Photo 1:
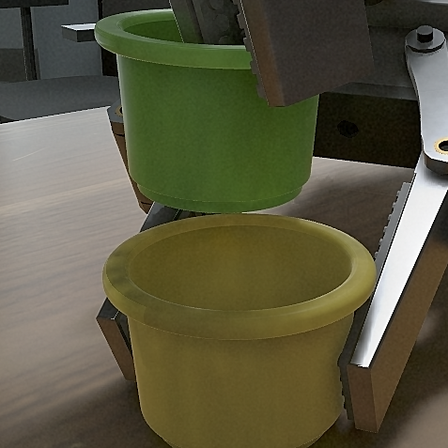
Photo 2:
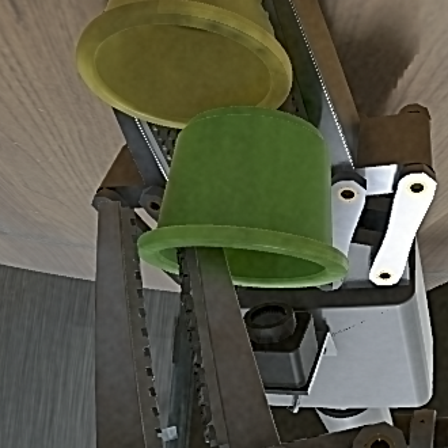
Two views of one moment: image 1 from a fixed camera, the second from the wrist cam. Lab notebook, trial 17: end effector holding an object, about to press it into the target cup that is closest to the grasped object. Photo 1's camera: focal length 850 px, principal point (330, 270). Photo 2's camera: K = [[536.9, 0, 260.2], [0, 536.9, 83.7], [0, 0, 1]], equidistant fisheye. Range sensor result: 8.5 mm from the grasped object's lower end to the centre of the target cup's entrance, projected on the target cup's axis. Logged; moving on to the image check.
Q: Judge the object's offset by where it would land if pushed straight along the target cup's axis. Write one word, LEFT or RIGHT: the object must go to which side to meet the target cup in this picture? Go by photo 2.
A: LEFT
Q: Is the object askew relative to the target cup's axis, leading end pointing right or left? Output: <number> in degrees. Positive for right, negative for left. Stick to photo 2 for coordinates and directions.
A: 1
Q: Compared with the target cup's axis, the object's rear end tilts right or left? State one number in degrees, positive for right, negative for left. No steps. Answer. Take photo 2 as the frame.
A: -1
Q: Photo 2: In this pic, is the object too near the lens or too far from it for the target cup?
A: Too far
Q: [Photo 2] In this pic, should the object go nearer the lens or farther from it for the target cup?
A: Nearer
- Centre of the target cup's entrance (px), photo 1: (241, 259)
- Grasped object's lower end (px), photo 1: (220, 184)
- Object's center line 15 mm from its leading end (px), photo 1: (221, 118)
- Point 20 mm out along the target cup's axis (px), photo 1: (240, 164)
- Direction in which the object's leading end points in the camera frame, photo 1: [-0.06, 0.91, 0.42]
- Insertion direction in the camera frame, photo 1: [-0.03, 0.91, 0.40]
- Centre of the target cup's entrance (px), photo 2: (181, 81)
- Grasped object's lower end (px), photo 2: (254, 139)
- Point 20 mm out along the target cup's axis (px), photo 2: (170, 154)
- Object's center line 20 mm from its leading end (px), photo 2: (246, 212)
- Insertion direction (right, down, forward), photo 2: [0.06, -0.85, 0.52]
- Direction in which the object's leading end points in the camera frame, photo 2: [0.09, -0.85, 0.52]
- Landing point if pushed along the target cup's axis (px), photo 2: (256, 111)
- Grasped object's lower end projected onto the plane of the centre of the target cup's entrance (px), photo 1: (221, 220)
